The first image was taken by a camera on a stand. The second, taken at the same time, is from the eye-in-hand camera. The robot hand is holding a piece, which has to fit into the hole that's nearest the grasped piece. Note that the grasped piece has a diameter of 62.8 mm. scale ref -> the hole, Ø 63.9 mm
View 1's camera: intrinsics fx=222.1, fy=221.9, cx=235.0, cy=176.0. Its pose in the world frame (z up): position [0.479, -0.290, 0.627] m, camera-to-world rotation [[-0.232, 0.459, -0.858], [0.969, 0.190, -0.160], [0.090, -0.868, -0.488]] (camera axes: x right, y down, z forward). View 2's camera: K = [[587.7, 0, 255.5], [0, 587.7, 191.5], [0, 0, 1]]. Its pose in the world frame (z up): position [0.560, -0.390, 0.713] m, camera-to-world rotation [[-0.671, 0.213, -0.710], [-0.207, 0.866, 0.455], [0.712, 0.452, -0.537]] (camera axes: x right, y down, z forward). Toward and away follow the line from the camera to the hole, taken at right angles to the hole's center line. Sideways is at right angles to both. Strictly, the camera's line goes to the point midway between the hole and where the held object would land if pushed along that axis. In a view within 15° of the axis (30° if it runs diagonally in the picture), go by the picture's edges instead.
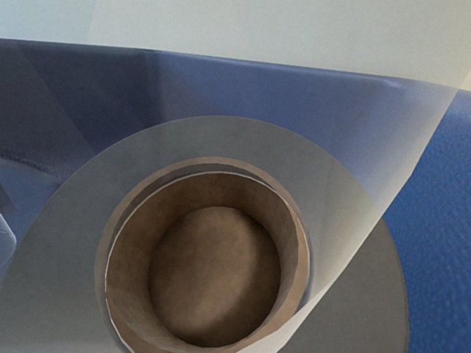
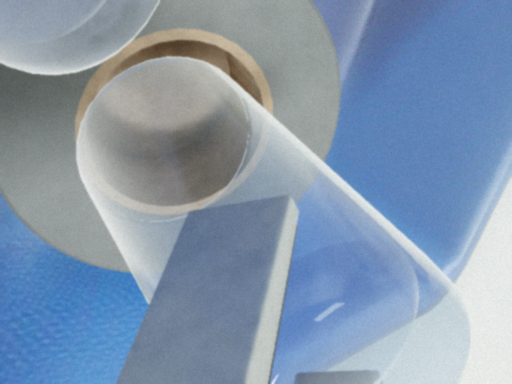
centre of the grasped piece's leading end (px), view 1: [208, 246]
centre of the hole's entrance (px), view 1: [203, 235]
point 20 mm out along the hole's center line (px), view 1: [193, 208]
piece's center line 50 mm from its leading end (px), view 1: [154, 102]
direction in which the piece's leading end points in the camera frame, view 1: [0.05, 0.64, 0.76]
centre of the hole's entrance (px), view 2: [179, 129]
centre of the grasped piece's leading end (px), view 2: [168, 144]
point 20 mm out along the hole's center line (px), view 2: [194, 154]
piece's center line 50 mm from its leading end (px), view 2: [222, 213]
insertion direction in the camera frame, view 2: [-0.35, -0.50, 0.79]
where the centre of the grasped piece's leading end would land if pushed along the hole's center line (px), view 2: [165, 138]
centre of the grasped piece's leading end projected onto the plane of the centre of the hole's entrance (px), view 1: [210, 251]
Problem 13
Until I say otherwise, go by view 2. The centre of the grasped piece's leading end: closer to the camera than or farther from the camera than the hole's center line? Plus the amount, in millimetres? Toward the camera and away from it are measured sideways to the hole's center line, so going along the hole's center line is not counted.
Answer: farther, 0.4 mm
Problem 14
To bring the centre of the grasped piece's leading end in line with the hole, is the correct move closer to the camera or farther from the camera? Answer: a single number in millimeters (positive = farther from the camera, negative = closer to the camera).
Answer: -0.4
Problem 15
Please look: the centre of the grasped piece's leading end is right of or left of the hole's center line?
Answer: left
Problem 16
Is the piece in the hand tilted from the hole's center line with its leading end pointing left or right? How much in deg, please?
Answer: left, 5°
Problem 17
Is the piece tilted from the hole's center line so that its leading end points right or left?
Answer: left
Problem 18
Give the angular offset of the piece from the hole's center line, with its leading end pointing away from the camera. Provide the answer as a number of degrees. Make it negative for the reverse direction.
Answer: 0
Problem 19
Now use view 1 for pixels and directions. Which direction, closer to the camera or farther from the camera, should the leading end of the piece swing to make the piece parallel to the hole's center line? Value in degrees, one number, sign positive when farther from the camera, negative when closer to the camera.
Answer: +5
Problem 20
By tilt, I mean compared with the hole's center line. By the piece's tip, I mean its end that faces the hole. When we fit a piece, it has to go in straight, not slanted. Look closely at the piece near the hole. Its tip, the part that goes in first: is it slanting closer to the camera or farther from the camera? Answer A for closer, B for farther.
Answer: A
